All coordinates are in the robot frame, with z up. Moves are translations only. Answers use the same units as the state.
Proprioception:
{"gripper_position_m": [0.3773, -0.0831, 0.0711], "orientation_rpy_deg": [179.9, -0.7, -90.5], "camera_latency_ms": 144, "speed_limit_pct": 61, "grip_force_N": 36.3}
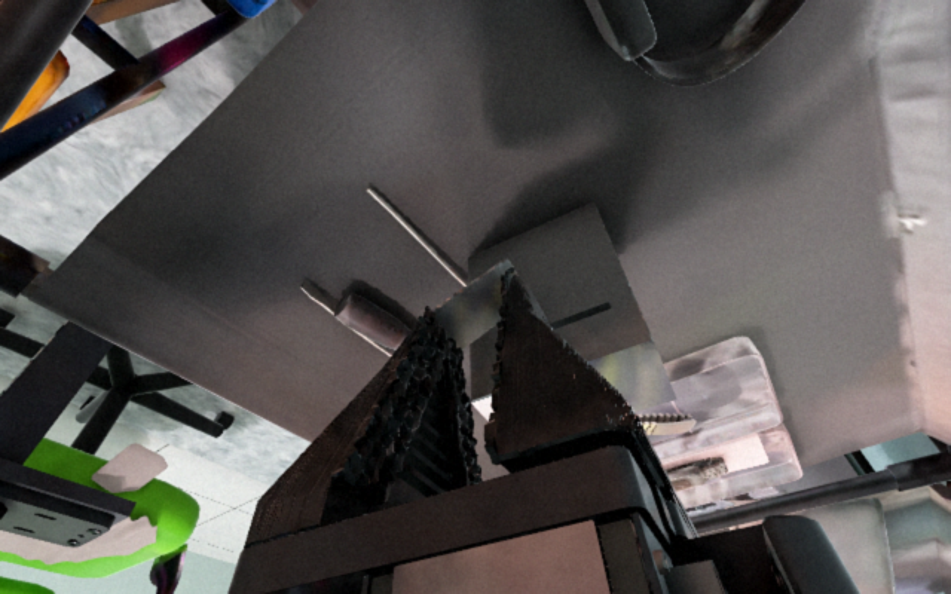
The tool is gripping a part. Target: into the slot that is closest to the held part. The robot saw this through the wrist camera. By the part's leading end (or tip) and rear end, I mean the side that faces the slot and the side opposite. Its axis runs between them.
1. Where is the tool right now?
[0.3773, -0.0831, 0.0711]
